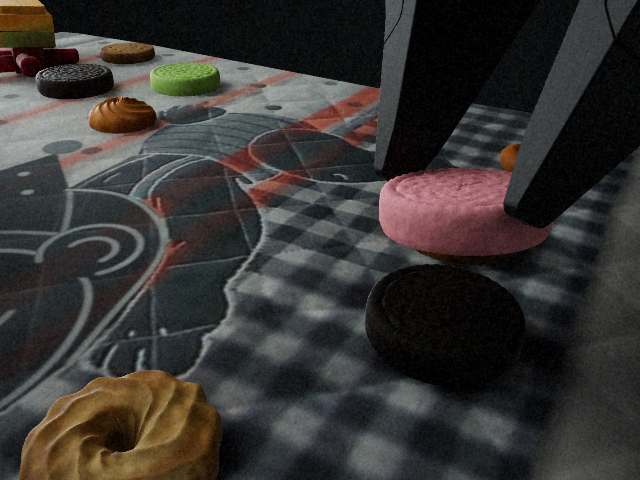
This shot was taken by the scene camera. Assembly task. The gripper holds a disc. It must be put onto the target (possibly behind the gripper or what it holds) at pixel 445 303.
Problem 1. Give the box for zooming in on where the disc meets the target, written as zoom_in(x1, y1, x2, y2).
zoom_in(320, 140, 640, 460)
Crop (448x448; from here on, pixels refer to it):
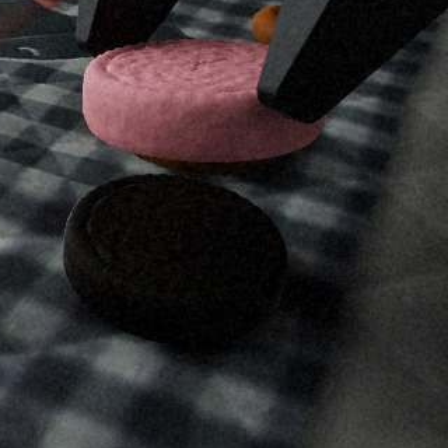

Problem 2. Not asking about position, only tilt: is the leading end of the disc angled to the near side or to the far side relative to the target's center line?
near side

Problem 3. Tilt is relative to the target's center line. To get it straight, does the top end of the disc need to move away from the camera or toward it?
Toward

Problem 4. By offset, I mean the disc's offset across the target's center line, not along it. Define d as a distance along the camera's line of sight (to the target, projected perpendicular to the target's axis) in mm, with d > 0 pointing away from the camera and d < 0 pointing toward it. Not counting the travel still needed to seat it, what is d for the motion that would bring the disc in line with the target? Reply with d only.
2.9

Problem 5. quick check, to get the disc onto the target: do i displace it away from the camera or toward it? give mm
away from the camera, 2.9 mm

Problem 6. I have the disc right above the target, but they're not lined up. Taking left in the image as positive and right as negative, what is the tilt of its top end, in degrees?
7°

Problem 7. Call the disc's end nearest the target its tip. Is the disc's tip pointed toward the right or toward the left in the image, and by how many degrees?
Toward the right, 7°
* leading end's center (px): (200, 121)
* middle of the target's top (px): (175, 228)
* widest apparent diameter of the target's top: 221 px
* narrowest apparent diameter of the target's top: 127 px
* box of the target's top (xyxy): [69, 170, 287, 302]
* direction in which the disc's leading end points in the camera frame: [0.05, 0.94, 0.34]
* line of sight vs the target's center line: 54°
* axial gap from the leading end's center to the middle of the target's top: 25.3 mm
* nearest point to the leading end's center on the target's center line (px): (195, 112)
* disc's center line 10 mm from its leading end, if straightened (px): (209, 68)
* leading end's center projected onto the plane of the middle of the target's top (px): (179, 238)
